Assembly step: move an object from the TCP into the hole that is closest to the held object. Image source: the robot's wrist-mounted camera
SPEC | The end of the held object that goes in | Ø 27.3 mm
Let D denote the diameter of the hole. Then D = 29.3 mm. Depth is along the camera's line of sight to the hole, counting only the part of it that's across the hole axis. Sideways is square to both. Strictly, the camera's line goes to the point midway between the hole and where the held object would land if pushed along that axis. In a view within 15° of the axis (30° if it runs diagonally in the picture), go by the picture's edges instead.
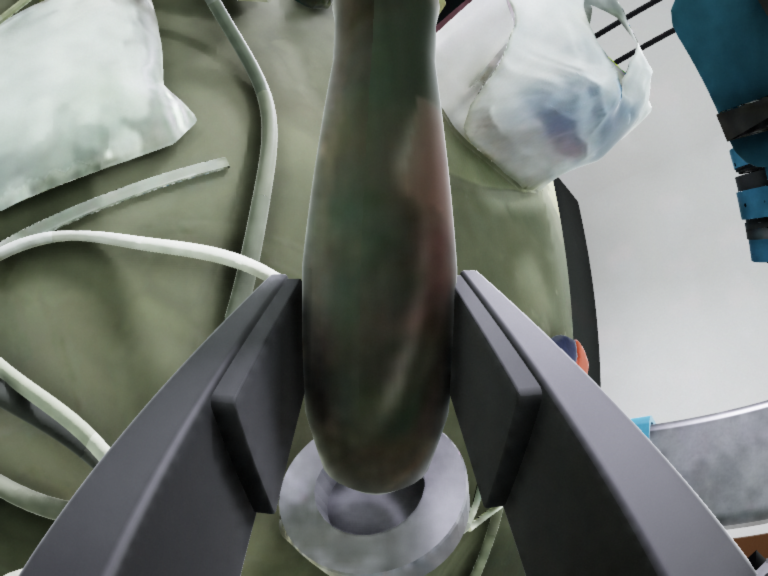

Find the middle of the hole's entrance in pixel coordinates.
[367, 484]
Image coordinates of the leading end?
[375, 479]
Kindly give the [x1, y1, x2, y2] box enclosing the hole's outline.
[314, 440, 424, 534]
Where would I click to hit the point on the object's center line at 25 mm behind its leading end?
[377, 393]
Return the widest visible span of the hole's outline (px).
112
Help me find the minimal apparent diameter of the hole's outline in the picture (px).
92
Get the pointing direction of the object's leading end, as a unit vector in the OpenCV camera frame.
[-0.03, 0.99, 0.14]
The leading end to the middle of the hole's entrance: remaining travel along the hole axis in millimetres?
3 mm
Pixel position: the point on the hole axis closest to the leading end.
[365, 479]
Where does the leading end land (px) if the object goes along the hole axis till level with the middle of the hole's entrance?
[377, 484]
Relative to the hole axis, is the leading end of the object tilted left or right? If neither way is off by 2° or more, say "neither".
left
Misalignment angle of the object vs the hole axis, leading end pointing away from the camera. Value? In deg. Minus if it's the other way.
-13
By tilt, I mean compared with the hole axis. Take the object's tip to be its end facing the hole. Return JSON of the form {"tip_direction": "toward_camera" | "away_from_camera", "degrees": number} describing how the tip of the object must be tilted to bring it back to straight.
{"tip_direction": "away_from_camera", "degrees": 13}
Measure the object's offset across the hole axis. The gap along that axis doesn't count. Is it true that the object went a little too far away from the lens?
No
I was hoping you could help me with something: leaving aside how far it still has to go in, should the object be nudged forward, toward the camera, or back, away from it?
back
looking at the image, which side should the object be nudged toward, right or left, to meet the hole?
left
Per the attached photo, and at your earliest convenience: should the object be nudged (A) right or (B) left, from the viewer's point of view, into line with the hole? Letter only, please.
B
